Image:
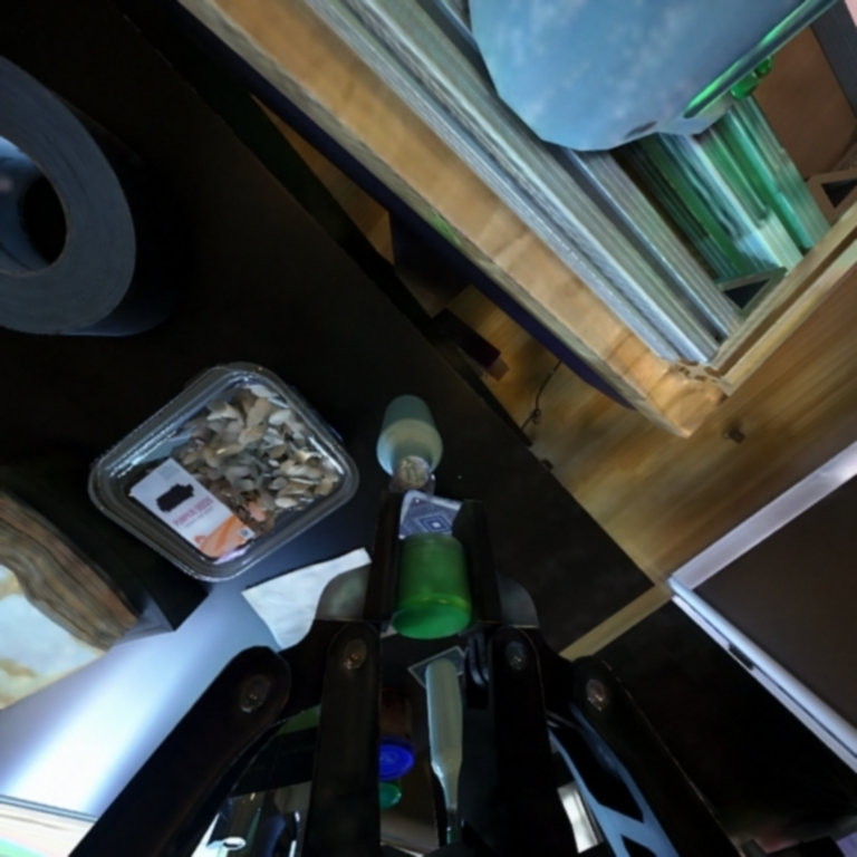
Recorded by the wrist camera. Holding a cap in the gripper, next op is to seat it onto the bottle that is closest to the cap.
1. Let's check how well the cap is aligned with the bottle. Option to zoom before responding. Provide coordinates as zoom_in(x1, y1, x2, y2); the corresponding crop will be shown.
zoom_in(300, 360, 570, 630)
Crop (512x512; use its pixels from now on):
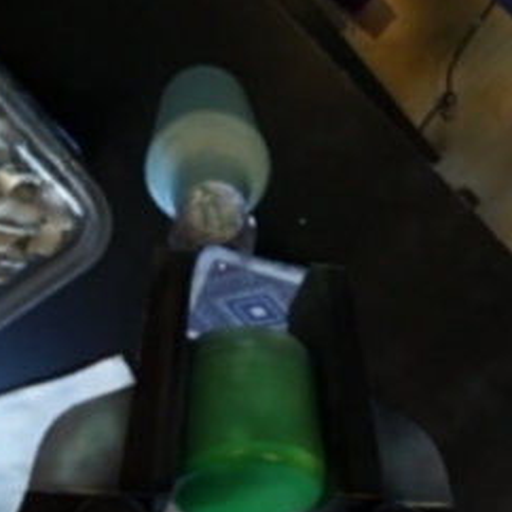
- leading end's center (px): (241, 367)
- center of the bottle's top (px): (215, 272)
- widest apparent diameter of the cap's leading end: 140 px
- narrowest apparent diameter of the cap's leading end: 82 px
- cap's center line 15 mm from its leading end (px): (245, 456)
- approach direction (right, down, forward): [-0.09, -0.31, 0.95]
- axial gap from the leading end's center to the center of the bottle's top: 37 mm
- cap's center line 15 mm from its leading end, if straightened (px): (250, 441)
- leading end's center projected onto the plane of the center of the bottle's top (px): (229, 257)

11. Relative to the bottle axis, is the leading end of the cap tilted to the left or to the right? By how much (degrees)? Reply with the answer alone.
4 deg right

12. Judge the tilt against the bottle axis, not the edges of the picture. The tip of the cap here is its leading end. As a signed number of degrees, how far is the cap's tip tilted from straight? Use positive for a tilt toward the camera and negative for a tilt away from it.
+14°

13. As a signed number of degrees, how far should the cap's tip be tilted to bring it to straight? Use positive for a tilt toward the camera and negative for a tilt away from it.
-14°

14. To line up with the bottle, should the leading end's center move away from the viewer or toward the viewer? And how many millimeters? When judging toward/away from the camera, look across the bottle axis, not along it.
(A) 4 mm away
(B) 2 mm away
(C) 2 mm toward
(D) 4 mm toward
A

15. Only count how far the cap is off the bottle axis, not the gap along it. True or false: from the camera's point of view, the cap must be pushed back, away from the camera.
True
